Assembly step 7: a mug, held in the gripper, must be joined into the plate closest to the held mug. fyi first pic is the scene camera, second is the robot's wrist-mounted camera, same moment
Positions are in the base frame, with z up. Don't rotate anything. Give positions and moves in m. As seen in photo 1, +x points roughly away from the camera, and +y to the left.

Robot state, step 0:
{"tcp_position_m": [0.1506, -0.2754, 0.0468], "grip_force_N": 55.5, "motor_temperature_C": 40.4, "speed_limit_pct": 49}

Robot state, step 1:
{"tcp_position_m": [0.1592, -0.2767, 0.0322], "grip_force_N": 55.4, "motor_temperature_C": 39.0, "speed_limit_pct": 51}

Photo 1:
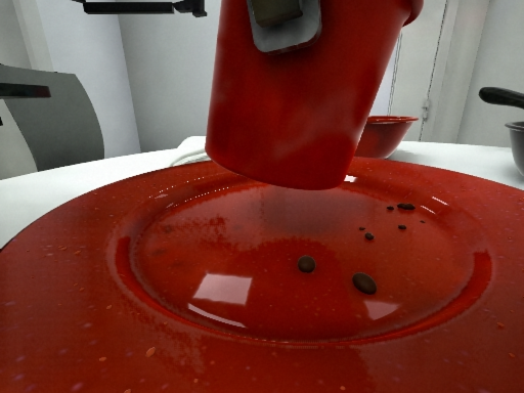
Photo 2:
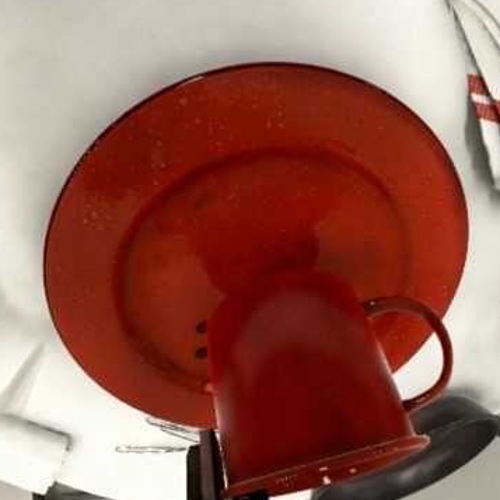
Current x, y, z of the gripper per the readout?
[0.1592, -0.2767, 0.0322]

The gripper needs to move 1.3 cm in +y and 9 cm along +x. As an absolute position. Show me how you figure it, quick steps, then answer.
Now at [0.1592, -0.2767, 0.0322]
Move by [0.0900, 0.0130, 0.0000]
x: 0.1592 + 0.0900 = 0.2492
y: -0.2767 + 0.0130 = -0.2637
z: 0.0322 + 0.0000 = 0.0322
Final answer: [0.2492, -0.2637, 0.0322]
